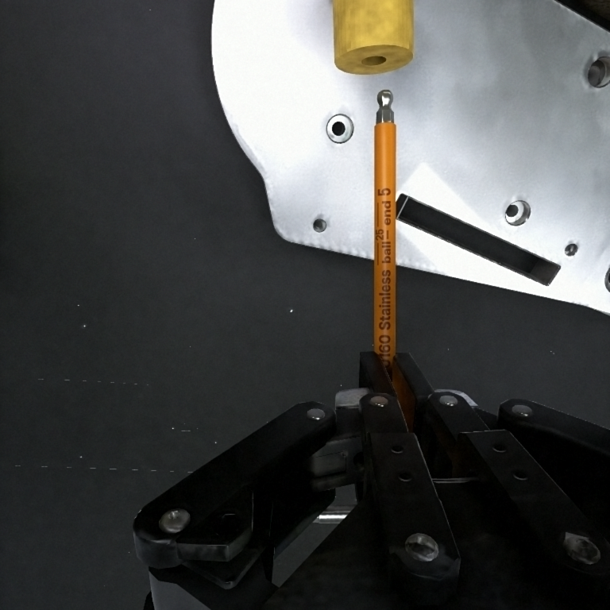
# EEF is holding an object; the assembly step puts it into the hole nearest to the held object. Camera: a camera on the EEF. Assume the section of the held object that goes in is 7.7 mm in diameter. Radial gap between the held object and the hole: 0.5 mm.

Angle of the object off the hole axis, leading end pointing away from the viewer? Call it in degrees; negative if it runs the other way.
3

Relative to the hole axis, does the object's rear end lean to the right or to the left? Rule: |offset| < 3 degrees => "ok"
ok
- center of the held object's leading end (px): (385, 91)
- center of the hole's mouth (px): (373, 60)
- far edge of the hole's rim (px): (374, 65)
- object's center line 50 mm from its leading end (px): (385, 233)
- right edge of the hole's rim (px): (386, 59)
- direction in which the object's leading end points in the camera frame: [-0.01, -1.00, -0.08]
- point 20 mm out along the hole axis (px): (374, 119)

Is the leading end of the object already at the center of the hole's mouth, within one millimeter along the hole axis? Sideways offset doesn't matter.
no
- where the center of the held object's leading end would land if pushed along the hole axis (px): (384, 59)
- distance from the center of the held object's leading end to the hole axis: 3.8 mm
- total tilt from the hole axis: 4 degrees
